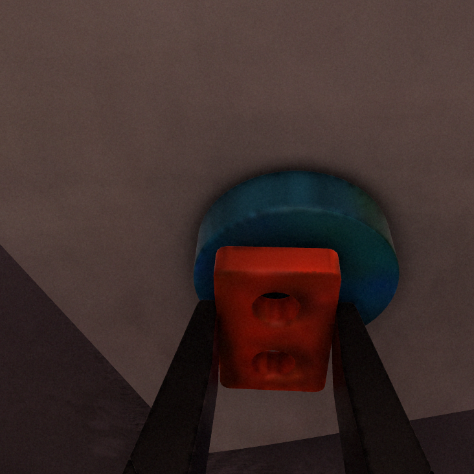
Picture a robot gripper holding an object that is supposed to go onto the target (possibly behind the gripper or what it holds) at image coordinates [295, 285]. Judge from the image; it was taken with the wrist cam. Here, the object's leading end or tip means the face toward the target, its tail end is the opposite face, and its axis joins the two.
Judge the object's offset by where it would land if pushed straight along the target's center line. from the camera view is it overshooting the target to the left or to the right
to the left
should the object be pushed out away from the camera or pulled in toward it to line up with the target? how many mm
pushed out away from the camera, 3.1 mm
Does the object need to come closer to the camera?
No.
